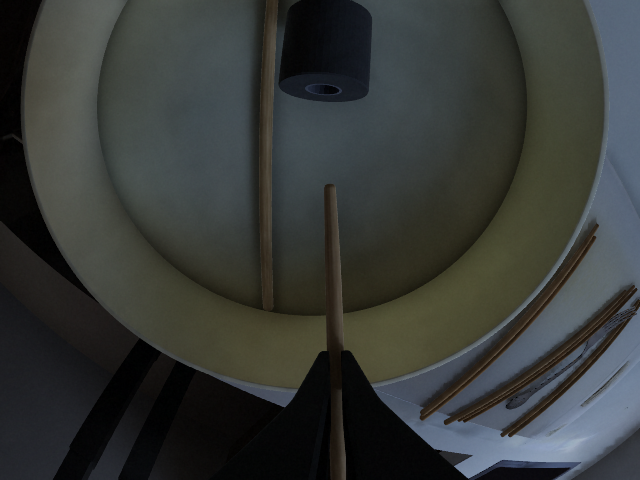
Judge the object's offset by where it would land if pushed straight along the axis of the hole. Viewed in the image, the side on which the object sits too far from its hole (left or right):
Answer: Right

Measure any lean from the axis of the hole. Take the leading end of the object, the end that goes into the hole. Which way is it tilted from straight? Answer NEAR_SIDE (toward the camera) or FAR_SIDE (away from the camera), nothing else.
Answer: FAR_SIDE

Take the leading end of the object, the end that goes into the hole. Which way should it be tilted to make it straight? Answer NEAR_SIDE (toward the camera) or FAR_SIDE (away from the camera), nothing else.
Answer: NEAR_SIDE

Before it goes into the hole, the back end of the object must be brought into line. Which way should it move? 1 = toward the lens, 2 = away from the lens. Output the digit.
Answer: 2

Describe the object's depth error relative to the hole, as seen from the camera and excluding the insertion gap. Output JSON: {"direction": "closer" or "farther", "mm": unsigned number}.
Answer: {"direction": "closer", "mm": 2.5}

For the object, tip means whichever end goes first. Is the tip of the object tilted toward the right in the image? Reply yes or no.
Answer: no

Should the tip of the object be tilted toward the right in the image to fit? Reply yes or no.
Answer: yes
